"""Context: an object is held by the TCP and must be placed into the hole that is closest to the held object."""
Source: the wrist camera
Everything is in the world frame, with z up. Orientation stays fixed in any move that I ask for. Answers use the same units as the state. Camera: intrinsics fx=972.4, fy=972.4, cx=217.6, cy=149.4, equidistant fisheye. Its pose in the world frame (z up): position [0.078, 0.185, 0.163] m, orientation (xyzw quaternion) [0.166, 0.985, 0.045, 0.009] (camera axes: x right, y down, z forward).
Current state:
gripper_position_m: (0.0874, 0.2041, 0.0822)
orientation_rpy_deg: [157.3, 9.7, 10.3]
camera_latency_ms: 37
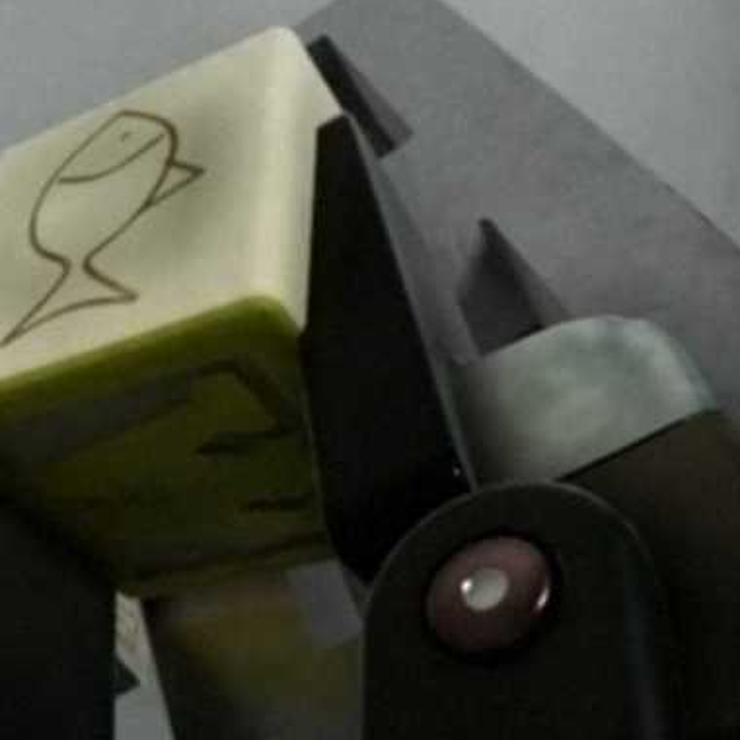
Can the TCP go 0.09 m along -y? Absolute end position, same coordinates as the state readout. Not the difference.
(0.0874, 0.1141, 0.0822)
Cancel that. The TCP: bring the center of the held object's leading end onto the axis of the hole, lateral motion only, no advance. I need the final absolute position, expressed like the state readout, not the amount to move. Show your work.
Now at (0.0874, 0.2041, 0.0822)
Move by (-0.0105, -0.0006, 0.0045)
x: 0.0874 - 0.0105 = 0.0769
y: 0.2041 - 0.0006 = 0.2035
z: 0.0822 + 0.0045 = 0.0867
So: (0.0769, 0.2035, 0.0867)
